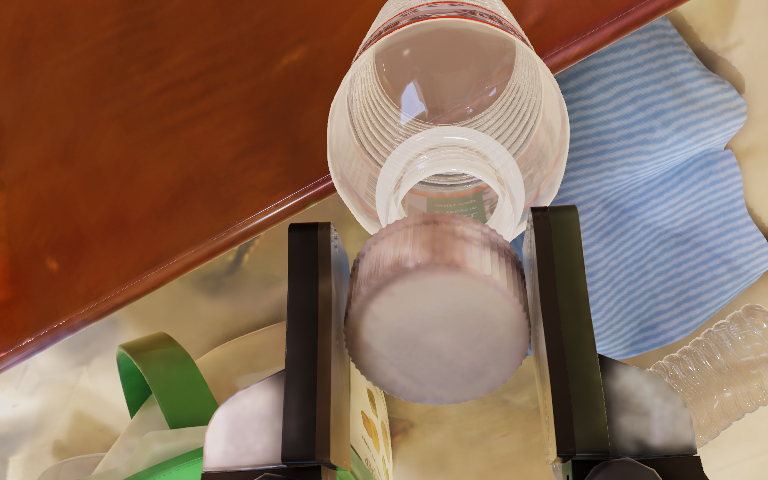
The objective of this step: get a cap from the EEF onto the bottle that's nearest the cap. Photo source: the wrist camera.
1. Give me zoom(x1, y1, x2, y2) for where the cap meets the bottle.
zoom(280, 100, 620, 440)
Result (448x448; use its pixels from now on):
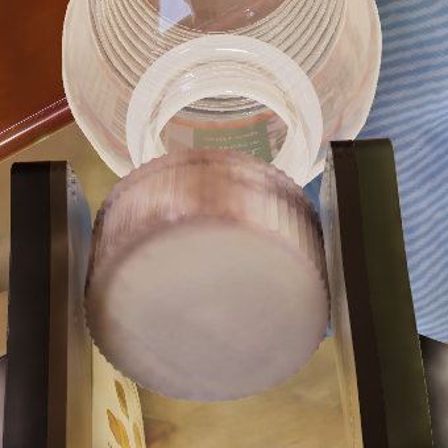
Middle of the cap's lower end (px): [206, 244]
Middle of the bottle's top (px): [224, 163]
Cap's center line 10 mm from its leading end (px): [206, 291]
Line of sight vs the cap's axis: 35.4°
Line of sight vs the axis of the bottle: 22.5°
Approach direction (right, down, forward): [0.06, -0.40, 0.91]
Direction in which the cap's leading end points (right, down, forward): [0.06, -0.53, 0.85]
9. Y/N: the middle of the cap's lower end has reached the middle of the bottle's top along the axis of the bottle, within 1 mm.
No
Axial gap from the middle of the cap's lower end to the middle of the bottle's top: 21.3 mm
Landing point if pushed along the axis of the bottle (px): [206, 180]
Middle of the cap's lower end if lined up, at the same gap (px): [228, 225]
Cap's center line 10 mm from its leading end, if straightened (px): [206, 281]
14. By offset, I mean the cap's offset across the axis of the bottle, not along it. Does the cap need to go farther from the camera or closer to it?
Closer to the camera, by 2.7 mm.
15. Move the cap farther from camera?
No
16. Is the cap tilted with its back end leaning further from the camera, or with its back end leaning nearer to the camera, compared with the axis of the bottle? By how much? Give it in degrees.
8.2° further
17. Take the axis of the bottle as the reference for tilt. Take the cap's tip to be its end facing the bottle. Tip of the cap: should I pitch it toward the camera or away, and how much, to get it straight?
Away, 8.2°
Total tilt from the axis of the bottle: 8.2°
